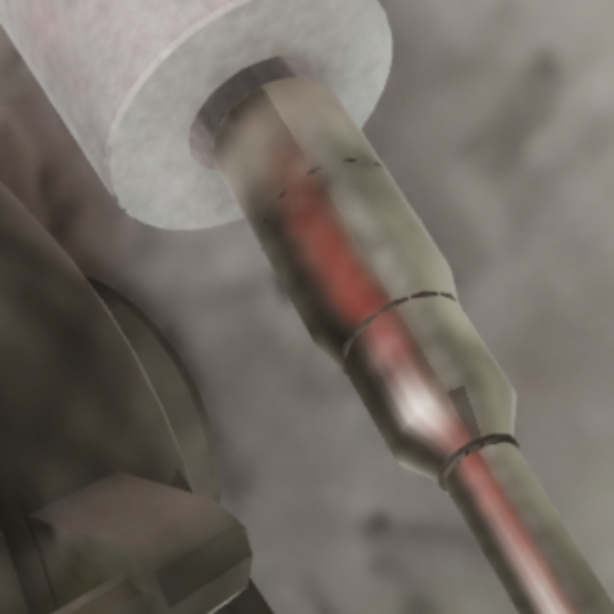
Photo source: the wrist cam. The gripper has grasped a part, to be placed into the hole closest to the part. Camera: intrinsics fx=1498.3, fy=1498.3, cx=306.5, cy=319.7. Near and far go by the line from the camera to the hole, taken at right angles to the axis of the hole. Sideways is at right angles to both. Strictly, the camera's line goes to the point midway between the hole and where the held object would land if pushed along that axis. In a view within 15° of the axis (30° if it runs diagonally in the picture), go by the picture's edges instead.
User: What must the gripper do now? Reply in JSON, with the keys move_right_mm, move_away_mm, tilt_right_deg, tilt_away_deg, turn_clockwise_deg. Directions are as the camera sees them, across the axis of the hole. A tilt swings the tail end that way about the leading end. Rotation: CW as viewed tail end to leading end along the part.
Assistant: {"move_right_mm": -0.8, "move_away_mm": -1.8, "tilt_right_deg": 4, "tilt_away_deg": 7, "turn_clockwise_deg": 0}
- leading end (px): (275, 128)
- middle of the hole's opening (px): (255, 115)
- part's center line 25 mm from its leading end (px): (378, 298)
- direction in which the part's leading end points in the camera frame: [-0.41, -0.72, 0.56]
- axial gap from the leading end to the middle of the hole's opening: 1.6 mm
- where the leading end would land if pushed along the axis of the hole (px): (267, 118)
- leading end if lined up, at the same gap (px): (263, 125)
